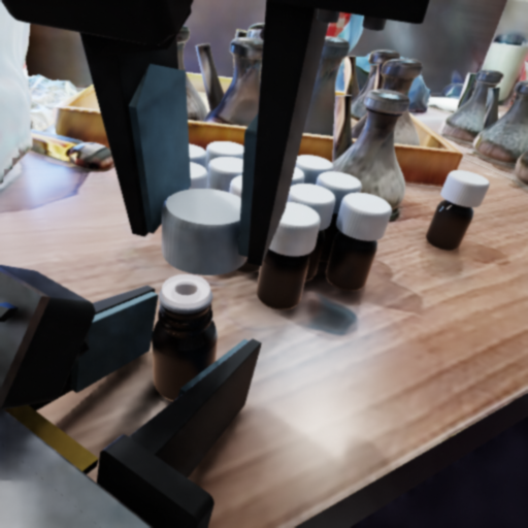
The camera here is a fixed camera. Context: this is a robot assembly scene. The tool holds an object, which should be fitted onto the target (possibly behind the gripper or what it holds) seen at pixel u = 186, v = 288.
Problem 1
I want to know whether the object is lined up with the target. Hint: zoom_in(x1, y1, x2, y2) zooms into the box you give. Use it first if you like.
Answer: zoom_in(120, 190, 320, 390)
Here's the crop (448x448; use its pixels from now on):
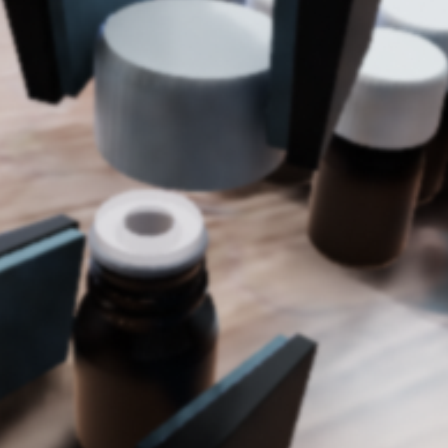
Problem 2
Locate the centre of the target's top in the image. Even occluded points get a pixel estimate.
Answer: (149, 220)
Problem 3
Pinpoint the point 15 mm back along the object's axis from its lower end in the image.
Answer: (197, 41)
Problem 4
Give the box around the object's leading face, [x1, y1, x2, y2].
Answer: [93, 90, 288, 192]
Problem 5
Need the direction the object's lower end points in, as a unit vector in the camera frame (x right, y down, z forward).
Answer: [-0.13, 0.83, 0.54]
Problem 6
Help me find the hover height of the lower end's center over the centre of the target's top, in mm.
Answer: 19.7 mm
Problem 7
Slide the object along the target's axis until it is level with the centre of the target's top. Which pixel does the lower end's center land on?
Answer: (186, 244)
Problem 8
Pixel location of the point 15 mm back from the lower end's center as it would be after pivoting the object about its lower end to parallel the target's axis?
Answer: (197, 42)
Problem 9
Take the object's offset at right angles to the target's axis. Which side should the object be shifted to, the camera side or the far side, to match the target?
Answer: The far side, 5.8 mm.
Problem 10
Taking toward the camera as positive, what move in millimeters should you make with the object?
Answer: -5.8 mm
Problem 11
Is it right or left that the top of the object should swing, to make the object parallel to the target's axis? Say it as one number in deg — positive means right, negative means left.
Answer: 0
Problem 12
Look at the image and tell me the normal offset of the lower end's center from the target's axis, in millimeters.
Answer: 8.3 mm
